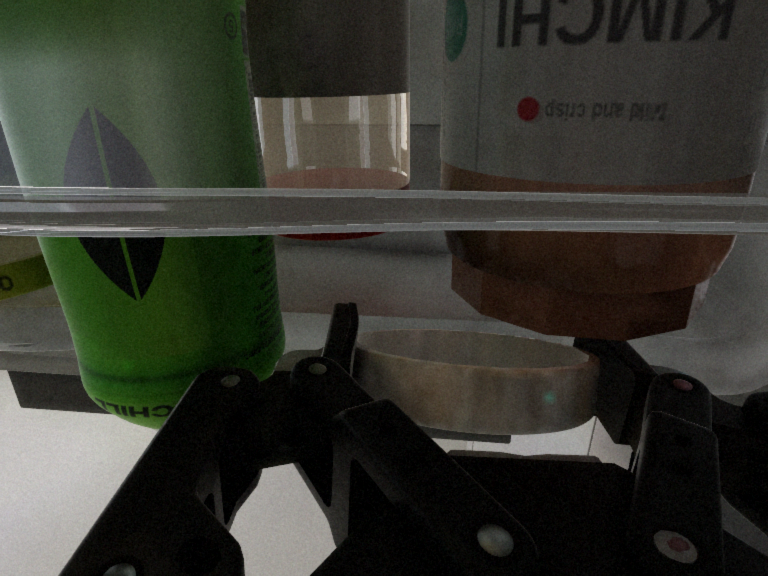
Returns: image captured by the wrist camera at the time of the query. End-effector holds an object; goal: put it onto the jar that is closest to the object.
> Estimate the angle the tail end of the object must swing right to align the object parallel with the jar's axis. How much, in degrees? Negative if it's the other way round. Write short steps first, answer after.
Leading end at (468, 344)
10 mm back along its center line: (466, 377)
If it were straight, that would be at (467, 372)
The difference has a component of 0.8 px right
At about 3.27 px/mm, that's 0.8 / 3.27 = 0.2 mm
Its tail end leans asin(0.2 / 10) = 1° that way, so its leading end points left
So: -1
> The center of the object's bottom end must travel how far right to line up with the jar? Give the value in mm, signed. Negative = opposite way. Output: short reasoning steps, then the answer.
Leading end at (468, 344), jar at (567, 284)
Gap along the axis ≈ 20.0 mm
Pushed straight on, it lands at (471, 284)
Its miss has a component of 95.3 px left
Scale that way ≈ 3.58 px/mm
Offset = 95.3 / 3.58 = 26.6 mm
So: 26.6
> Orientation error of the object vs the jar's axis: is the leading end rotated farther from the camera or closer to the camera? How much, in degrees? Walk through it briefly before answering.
Leading end at (468, 344)
10 mm back along its center line: (466, 377)
If it were straight, that would be at (467, 372)
The difference has a component of 6.3 px closer to the camera
At about 1.77 px/mm, that's 6.3 / 1.77 = 3.6 mm
Its tail end leans asin(3.6 / 10) = 21° that way, so its leading end points farther from the camera
So: farther, 21°
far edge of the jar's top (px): (562, 247)
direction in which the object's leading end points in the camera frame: [0.05, -1.00, -0.04]
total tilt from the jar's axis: 21°
